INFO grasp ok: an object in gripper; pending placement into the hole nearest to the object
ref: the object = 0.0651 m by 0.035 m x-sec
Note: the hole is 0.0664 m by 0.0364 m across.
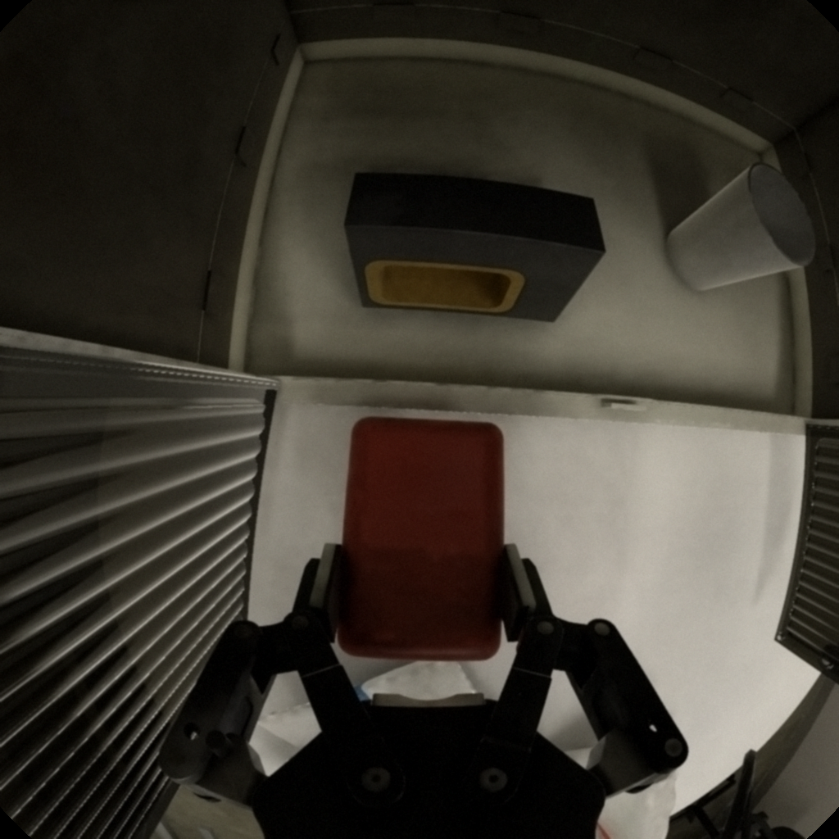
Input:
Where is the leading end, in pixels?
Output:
(427, 426)

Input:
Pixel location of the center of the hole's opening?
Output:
(443, 287)

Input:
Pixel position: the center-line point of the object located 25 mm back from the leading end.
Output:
(425, 481)

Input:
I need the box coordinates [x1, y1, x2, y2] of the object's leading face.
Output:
[359, 412, 497, 438]

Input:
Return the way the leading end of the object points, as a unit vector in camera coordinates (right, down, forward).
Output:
[0.04, -0.94, 0.33]

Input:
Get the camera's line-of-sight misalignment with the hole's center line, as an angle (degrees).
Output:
58

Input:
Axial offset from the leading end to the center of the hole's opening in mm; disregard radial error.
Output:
74 mm

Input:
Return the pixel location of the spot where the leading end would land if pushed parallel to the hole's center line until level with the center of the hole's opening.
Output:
(434, 284)

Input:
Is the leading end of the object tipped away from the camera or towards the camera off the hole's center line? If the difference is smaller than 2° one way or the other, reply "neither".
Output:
away

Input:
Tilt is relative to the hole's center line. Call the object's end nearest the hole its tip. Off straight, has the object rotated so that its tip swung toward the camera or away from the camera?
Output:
Away from the camera

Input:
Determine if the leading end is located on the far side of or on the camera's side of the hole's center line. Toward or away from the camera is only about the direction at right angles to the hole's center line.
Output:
camera's side

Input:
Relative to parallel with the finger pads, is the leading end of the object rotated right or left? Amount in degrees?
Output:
1° right
